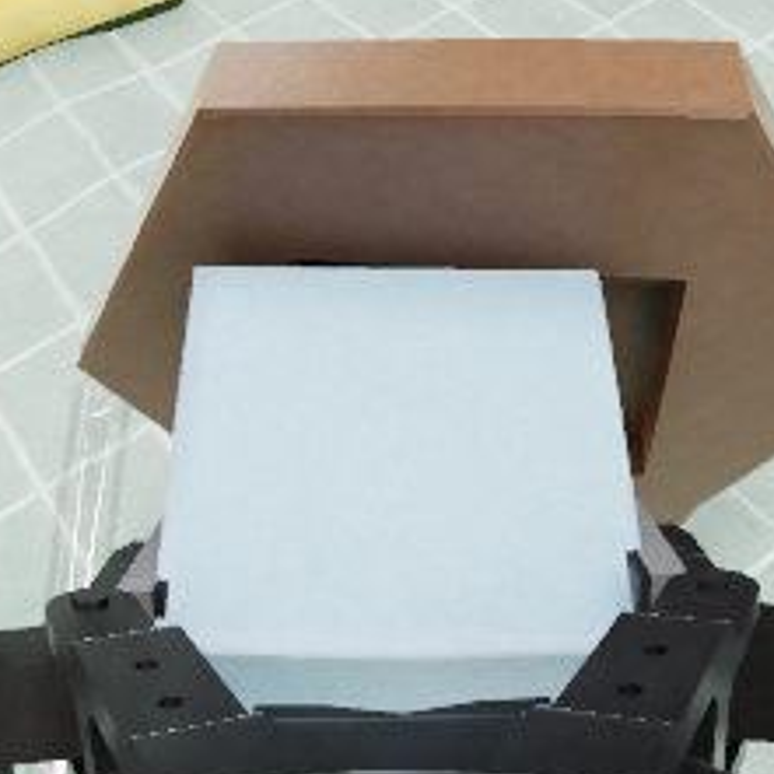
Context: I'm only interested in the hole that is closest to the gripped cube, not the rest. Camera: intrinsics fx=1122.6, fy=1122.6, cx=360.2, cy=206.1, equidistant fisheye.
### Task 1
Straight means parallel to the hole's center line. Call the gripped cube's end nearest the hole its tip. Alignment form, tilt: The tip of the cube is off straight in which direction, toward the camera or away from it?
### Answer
The tip is off straight by 3° away from the camera.
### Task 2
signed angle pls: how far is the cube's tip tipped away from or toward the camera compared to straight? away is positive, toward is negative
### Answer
+3°
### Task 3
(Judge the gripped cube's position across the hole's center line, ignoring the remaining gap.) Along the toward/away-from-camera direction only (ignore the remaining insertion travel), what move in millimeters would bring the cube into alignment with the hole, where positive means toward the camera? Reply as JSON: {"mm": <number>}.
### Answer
{"mm": -3.5}
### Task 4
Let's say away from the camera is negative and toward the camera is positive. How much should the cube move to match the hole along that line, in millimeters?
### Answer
-3.5 mm
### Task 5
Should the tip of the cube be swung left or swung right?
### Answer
It should be swung right.
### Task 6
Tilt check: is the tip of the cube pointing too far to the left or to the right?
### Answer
left
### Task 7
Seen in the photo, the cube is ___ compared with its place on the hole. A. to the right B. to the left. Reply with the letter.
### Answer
B
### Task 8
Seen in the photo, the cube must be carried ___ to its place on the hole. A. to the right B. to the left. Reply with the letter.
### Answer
A
